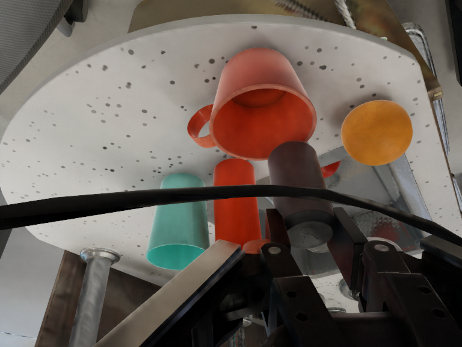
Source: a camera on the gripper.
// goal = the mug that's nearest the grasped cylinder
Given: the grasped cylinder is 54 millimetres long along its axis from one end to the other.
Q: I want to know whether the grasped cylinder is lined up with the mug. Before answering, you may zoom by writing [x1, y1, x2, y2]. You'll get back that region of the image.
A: [110, 30, 390, 310]
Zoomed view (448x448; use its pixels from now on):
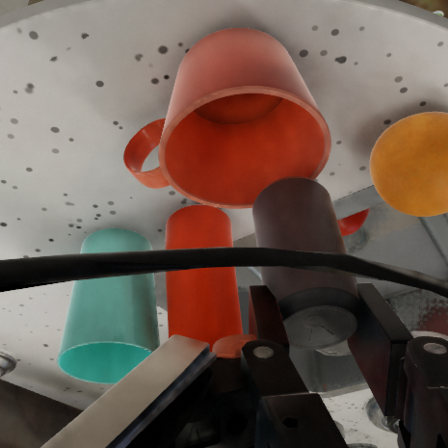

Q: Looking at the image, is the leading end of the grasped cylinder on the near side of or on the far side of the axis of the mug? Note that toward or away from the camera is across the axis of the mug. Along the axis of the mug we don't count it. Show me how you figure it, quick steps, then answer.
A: Leading end at [289, 200], mug at [244, 156]
Gap along the axis ≈ 6.7 mm
Pushed straight in, it lands at [287, 186]
Its miss has a component of 36.7 px to the far side
Scale that way ≈ 1.93 px/mm
Offset = 36.7 / 1.93 = 19.0 mm
=> Far side

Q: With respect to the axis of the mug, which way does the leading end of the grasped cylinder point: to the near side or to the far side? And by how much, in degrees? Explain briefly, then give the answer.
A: If it were straight, the grasped cylinder would be seen about 51° from end-on
It's seen about 44° from end-on
Its rear end leans 51 - 44 = 7° to the near side, so its leading end points to the far side
=> 7° to the far side
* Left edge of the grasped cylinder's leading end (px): [255, 206]
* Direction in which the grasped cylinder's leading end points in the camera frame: [-0.02, -0.71, 0.70]
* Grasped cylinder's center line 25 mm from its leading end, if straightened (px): [300, 258]
